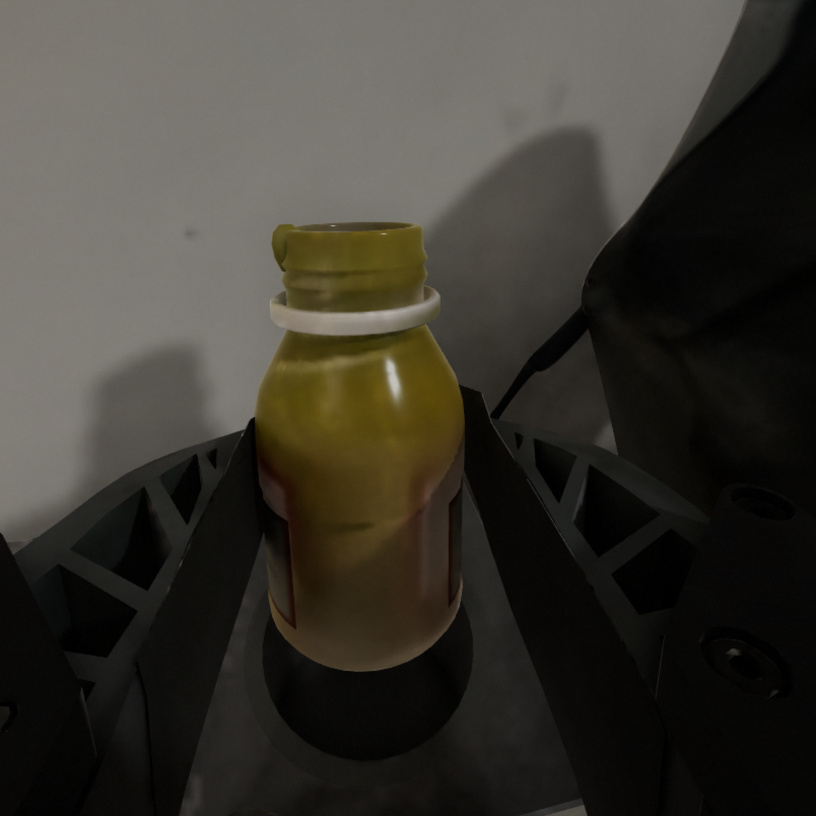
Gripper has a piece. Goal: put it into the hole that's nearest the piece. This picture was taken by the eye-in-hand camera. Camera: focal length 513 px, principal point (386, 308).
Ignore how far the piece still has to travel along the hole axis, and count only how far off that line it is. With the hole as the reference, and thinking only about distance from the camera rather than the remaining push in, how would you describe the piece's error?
Further from the camera than the target
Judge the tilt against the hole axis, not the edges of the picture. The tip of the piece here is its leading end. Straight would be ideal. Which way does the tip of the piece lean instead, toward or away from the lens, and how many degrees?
Toward the lens, 13°
